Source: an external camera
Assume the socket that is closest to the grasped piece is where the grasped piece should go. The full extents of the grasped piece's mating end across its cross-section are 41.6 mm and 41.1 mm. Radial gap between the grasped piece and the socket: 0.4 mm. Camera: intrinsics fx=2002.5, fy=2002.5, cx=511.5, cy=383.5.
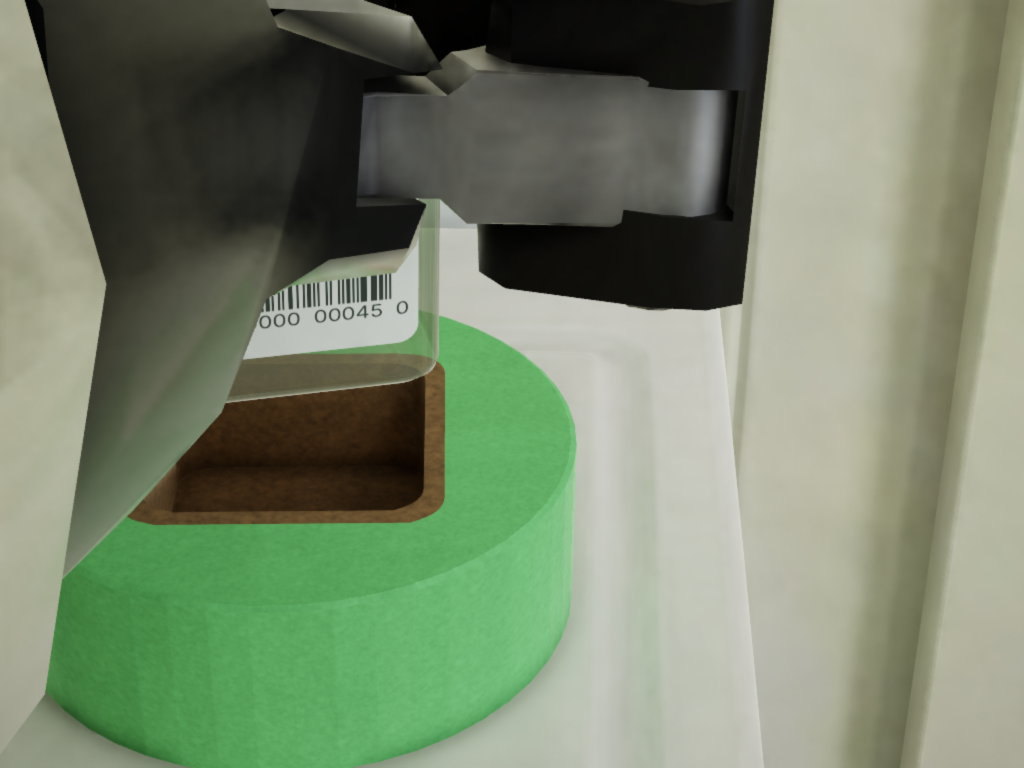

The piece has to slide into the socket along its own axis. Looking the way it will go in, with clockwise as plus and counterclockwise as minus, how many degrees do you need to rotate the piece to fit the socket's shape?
+14°
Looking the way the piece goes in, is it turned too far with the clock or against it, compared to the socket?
Against it
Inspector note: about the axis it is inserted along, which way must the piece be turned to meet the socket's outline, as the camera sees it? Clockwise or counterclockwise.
clockwise
